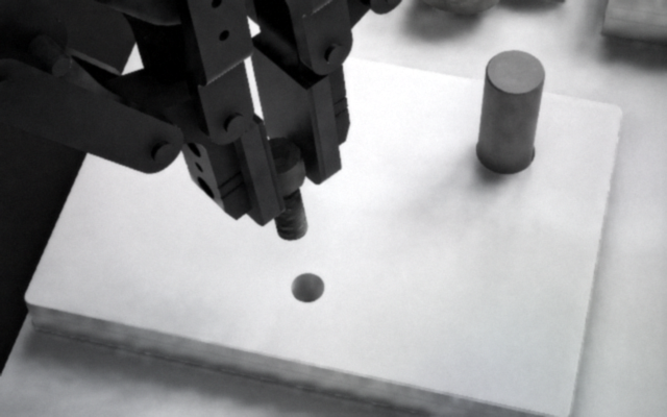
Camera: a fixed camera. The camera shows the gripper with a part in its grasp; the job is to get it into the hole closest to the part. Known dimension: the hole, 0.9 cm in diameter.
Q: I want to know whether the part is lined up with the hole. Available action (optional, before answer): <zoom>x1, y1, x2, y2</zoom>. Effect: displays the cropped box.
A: <zoom>160, 150, 360, 350</zoom>
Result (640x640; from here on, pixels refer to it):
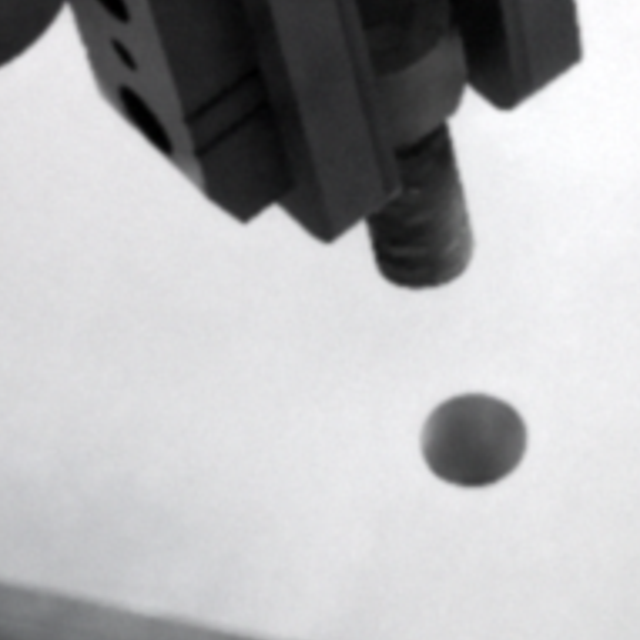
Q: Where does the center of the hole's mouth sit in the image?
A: [472, 439]
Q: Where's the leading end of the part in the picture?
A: [426, 254]
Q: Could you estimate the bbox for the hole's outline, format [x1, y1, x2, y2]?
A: [420, 394, 525, 485]
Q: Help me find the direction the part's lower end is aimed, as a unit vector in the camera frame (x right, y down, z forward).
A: [0.13, 0.65, 0.75]
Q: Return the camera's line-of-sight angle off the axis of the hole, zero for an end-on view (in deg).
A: 30.6
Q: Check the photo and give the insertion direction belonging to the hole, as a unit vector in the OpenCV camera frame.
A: [0.02, 0.56, 0.83]
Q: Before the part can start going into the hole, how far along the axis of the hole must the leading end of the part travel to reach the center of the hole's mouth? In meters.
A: 0.0234 m
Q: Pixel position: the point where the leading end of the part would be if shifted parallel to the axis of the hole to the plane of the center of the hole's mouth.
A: [439, 403]
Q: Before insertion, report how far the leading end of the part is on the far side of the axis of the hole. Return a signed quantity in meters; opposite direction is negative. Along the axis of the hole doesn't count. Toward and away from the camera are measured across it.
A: 0.0039
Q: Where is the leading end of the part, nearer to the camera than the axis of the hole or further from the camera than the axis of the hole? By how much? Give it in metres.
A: 0.0039 m further
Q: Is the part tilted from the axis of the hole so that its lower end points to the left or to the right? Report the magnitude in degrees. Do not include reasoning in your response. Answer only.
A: 5.5 deg right
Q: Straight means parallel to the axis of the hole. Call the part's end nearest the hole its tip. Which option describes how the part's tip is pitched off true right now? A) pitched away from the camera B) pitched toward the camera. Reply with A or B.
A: B
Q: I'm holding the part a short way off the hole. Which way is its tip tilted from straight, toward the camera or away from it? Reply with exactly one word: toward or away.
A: toward
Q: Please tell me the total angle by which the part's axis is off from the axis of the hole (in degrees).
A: 9.4
